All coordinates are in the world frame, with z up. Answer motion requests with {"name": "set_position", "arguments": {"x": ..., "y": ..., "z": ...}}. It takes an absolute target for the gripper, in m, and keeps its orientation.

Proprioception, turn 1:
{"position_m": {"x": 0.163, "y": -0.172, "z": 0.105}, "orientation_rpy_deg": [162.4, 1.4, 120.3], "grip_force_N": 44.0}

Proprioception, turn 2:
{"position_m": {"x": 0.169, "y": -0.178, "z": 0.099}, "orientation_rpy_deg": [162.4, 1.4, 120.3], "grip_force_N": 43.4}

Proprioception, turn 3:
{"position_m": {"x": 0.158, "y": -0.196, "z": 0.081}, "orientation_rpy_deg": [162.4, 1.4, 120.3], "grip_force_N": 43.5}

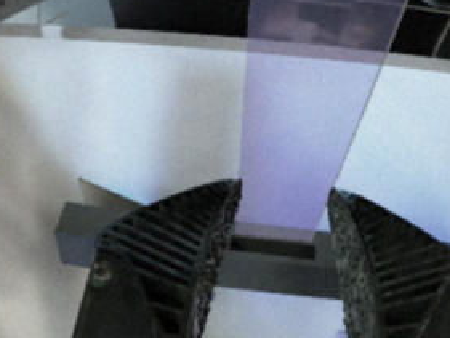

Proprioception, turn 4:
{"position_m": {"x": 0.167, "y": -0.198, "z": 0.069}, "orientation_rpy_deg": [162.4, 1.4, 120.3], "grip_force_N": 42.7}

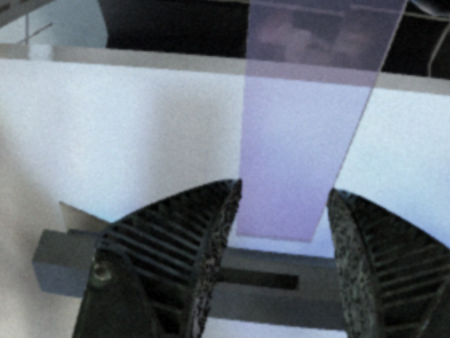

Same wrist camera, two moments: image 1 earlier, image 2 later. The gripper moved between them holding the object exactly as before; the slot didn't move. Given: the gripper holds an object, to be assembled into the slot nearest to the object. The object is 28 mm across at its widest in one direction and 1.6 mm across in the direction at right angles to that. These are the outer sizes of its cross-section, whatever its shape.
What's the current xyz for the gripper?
{"x": 0.167, "y": -0.198, "z": 0.069}
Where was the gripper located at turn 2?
{"x": 0.169, "y": -0.178, "z": 0.099}
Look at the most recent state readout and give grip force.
42.7 N
